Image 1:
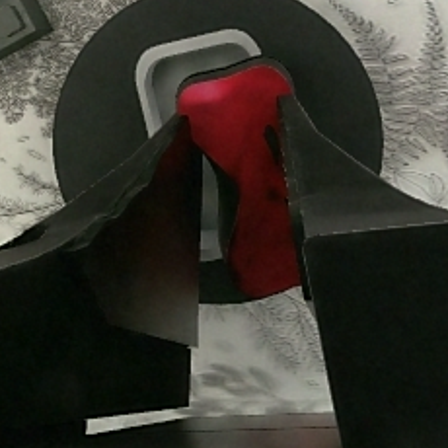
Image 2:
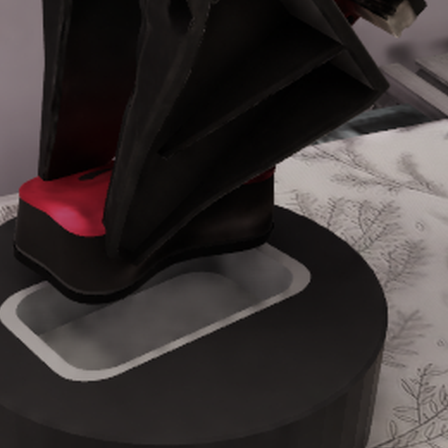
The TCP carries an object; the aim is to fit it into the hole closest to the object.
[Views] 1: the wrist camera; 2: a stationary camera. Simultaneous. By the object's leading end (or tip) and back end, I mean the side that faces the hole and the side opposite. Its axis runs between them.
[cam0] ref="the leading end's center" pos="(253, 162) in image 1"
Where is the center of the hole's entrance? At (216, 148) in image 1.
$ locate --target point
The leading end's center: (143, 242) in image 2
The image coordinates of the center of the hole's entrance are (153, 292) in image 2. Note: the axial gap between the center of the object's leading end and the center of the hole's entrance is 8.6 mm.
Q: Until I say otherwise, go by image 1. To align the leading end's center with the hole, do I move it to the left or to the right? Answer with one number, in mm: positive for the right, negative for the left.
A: -14
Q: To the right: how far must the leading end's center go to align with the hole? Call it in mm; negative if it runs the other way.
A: -14
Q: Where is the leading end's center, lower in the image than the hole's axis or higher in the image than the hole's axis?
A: Lower
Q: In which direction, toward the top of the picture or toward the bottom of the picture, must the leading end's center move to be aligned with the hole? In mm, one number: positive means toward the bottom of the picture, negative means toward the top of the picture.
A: -3
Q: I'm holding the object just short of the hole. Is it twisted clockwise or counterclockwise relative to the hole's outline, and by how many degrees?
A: Counterclockwise, 3 degrees.
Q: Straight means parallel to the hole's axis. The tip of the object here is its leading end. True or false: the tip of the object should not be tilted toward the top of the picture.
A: True
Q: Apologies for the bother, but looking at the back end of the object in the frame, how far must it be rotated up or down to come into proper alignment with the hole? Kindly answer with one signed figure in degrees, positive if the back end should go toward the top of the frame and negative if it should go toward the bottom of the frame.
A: +5°
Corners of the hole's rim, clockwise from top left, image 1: (137, 63), (250, 37), (293, 230), (184, 254)
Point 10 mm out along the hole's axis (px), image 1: (216, 155)
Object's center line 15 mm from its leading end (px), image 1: (256, 179)
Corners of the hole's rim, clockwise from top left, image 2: (2, 304), (208, 219), (308, 280), (87, 381)
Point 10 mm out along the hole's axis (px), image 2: (154, 264)
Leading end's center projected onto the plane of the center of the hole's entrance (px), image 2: (143, 266)
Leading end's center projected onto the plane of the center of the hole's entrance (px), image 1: (252, 155)
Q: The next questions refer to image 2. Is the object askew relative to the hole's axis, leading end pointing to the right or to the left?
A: Left
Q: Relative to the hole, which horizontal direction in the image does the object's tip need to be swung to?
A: Right
